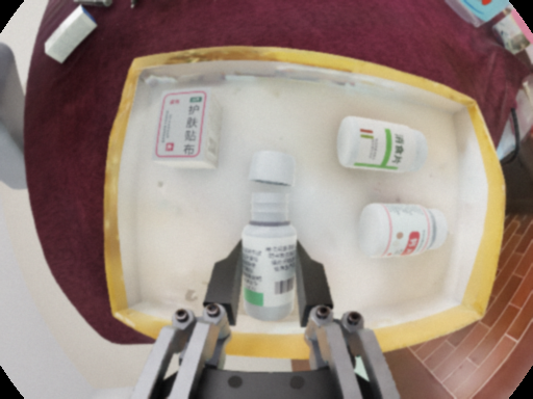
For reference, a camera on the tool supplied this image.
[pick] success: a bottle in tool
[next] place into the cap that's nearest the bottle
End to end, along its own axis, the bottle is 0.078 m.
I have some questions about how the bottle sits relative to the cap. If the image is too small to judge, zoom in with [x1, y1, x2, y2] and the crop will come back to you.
[200, 130, 380, 310]
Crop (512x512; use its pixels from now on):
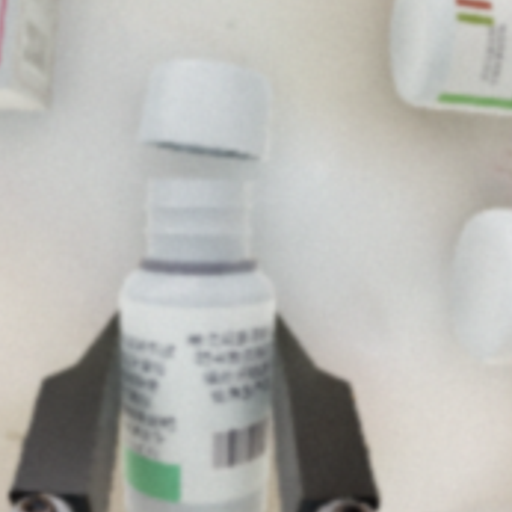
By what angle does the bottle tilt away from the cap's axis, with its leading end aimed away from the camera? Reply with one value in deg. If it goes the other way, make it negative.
+1
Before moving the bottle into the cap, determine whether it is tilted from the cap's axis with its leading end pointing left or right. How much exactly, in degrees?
7° left
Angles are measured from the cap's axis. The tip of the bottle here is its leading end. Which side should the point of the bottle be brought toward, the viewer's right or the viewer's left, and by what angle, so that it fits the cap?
The viewer's right, 7°
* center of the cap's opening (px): (202, 150)
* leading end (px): (198, 180)
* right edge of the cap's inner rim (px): (262, 159)
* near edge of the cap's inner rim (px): (203, 146)
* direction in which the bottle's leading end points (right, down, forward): [0.01, -1.00, 0.00]
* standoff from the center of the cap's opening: 6.5 mm
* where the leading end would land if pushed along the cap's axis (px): (202, 150)
